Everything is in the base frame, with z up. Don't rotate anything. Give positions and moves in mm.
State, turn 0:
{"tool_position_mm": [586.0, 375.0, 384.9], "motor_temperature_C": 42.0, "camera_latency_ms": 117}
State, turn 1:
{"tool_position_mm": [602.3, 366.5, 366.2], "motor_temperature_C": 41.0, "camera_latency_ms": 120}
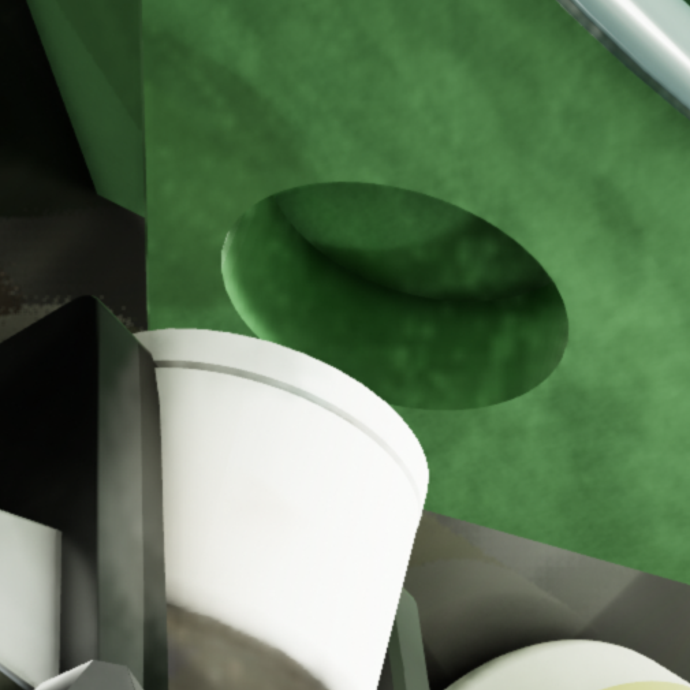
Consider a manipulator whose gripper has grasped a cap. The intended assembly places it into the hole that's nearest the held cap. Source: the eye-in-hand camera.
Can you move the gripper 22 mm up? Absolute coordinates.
[602.3, 366.5, 388.2]
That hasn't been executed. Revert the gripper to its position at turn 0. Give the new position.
[586.0, 375.0, 384.9]
